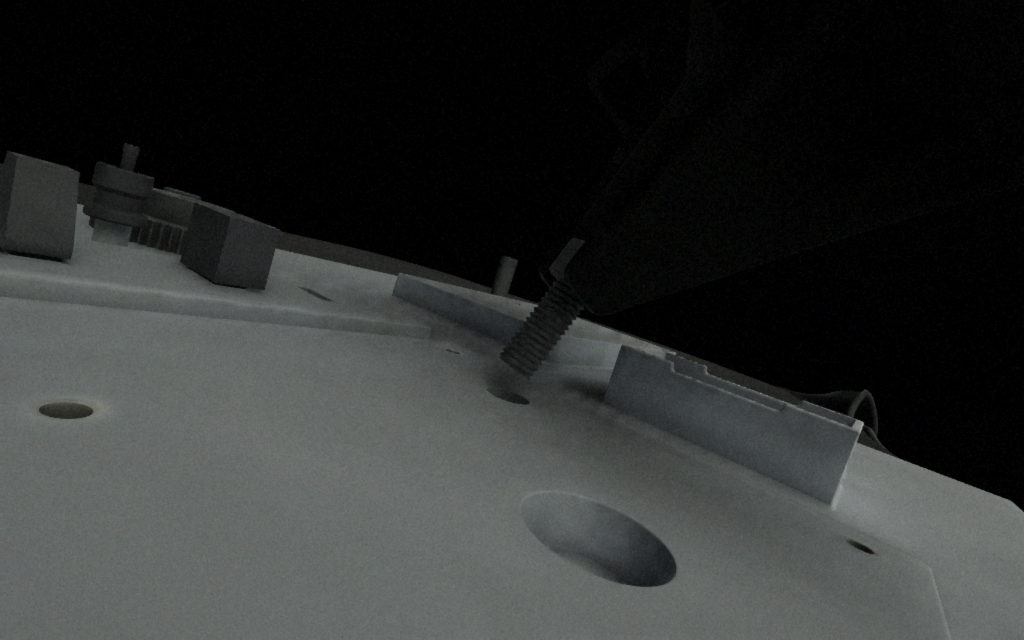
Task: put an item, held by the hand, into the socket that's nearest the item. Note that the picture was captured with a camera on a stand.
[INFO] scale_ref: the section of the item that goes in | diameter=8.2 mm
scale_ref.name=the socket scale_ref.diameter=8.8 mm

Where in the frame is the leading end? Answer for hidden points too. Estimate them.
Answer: (514, 367)
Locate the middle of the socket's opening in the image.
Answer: (508, 395)
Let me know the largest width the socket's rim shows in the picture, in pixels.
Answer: 44
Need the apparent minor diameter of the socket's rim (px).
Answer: 10
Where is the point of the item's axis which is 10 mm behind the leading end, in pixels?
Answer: (544, 328)
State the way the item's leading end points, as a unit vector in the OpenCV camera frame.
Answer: [-0.60, 0.80, -0.01]
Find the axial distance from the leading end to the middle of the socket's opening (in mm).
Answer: 5.7
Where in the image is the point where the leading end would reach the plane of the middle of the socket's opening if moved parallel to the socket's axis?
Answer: (505, 394)
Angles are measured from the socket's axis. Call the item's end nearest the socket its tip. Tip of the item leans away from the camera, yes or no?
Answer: No
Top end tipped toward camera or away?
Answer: away
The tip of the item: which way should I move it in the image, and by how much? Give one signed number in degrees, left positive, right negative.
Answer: -19°
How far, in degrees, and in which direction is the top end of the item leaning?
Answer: 19° to the right
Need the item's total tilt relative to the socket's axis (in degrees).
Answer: 21
